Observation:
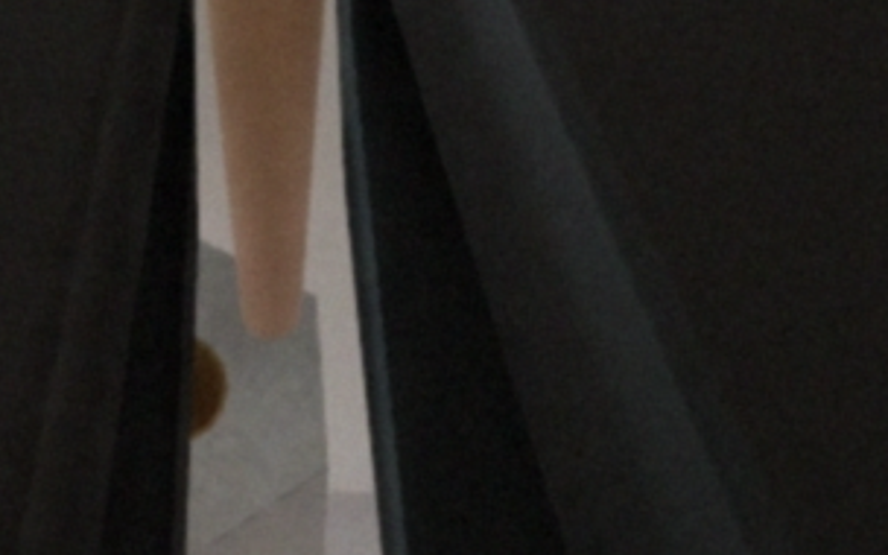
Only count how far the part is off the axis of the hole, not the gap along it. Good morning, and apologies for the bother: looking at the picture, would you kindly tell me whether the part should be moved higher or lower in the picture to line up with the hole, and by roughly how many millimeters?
Lower, by 3 mm
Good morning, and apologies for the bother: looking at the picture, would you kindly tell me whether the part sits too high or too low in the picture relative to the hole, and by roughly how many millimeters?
Too high, by 3 mm
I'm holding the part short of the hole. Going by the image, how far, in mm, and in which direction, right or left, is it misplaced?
8 mm, right
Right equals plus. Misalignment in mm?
8 mm
